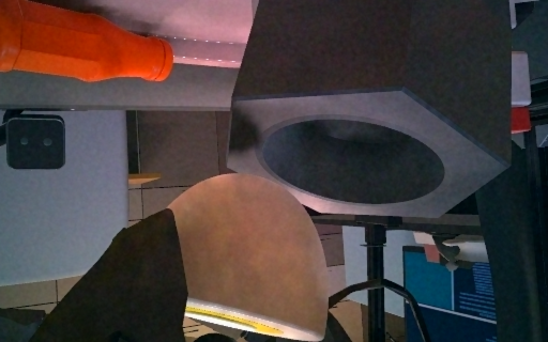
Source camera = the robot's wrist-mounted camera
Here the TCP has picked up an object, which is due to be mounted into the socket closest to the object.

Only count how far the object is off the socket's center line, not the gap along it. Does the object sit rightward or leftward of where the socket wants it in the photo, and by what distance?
Leftward, 19 mm
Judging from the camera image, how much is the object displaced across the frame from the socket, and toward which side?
19 mm toward the left
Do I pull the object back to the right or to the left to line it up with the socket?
right
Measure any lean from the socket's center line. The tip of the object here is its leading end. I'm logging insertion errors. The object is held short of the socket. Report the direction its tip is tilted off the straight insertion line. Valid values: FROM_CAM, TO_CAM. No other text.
TO_CAM
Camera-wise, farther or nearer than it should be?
Nearer
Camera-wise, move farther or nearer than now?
Farther
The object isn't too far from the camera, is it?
No, it isn't.
